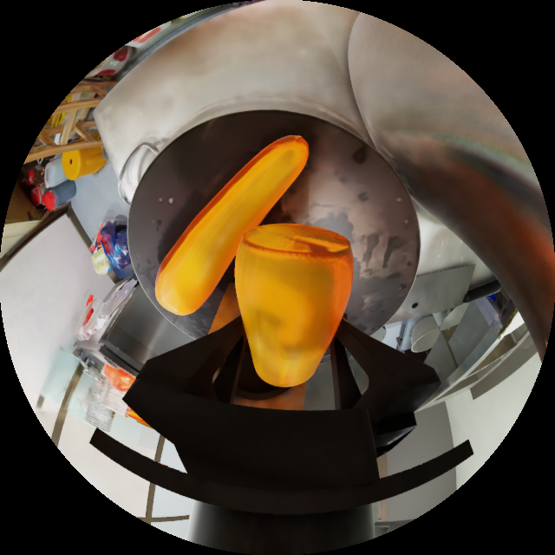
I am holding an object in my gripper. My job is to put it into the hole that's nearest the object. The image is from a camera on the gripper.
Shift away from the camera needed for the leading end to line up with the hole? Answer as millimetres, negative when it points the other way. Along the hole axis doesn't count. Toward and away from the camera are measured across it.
1.0

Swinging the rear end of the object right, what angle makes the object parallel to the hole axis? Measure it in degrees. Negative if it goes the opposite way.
-2

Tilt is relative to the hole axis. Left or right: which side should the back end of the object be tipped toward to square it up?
Left
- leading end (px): (286, 363)
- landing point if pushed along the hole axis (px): (285, 365)
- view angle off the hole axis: 24 deg
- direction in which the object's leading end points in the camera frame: [-0.04, 0.87, 0.49]

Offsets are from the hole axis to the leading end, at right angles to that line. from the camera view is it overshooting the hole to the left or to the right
to the right

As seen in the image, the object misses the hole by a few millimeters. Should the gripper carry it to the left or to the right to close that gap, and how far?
To the left, 19.3 mm
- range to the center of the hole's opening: 15.0 cm

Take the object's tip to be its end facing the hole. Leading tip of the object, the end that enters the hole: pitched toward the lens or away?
Toward the lens

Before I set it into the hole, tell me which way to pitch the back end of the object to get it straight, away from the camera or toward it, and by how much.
Toward the camera by 11°
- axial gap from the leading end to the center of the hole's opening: 5.0 mm
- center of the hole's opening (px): (259, 364)
